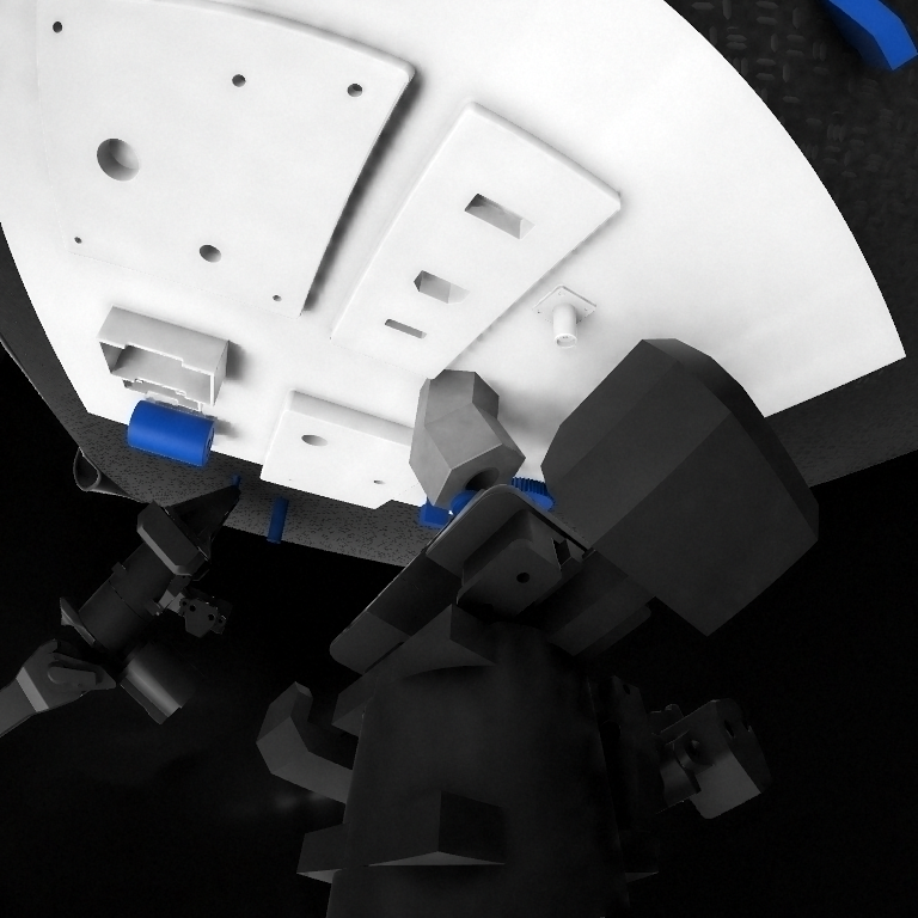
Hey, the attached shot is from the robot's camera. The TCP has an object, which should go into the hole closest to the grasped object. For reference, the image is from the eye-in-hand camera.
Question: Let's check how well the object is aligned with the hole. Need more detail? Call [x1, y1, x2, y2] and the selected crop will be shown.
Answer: [390, 420, 530, 560]
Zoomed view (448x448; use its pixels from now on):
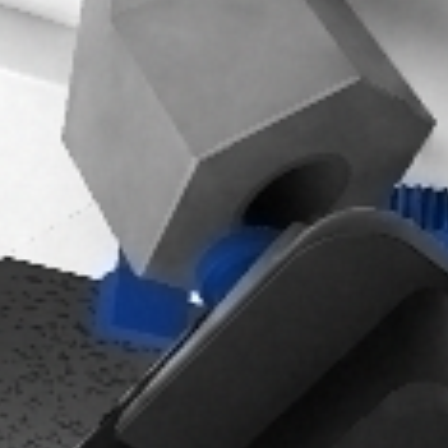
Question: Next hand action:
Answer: Tilt the object's back end 7 degrees to the right and 15 degrees away from the viewer, pivoting on its leading end. Shift the object 9.9 mm to the right and 4.7 mm away from the viewer. Then push it straight in.
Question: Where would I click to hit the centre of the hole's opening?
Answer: (291, 200)
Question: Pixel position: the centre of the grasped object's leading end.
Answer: (246, 265)
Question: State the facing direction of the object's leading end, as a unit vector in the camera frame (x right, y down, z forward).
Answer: [-0.27, -0.63, 0.73]
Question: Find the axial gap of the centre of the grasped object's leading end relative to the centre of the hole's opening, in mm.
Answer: 7.1
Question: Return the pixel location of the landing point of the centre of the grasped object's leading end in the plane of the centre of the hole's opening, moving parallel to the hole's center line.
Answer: (221, 225)
